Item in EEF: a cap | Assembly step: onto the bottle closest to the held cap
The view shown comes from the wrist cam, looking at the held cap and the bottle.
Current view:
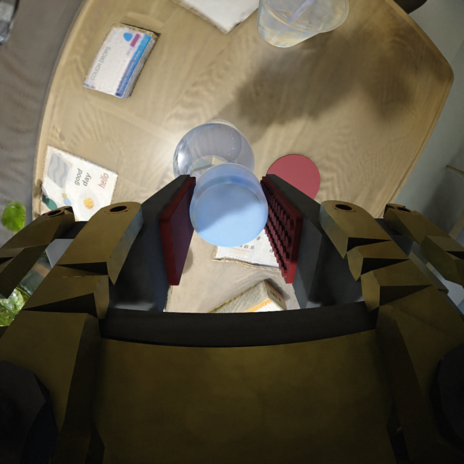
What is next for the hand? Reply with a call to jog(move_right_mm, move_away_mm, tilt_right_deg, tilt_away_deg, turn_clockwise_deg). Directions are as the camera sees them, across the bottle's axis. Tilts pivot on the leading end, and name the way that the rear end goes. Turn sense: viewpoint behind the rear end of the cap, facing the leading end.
jog(-9.1, -0.6, 0, -1, 0)
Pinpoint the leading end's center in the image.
(228, 195)
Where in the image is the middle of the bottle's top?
(209, 190)
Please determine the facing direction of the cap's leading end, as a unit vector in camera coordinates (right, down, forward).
[-0.03, -0.50, 0.86]
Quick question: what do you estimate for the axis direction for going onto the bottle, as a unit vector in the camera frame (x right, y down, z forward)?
[-0.04, -0.49, 0.87]
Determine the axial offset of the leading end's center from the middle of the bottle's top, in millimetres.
4.3
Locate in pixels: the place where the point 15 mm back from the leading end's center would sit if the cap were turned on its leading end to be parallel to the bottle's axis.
(229, 207)
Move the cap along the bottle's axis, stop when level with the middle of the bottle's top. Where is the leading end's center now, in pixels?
(227, 192)
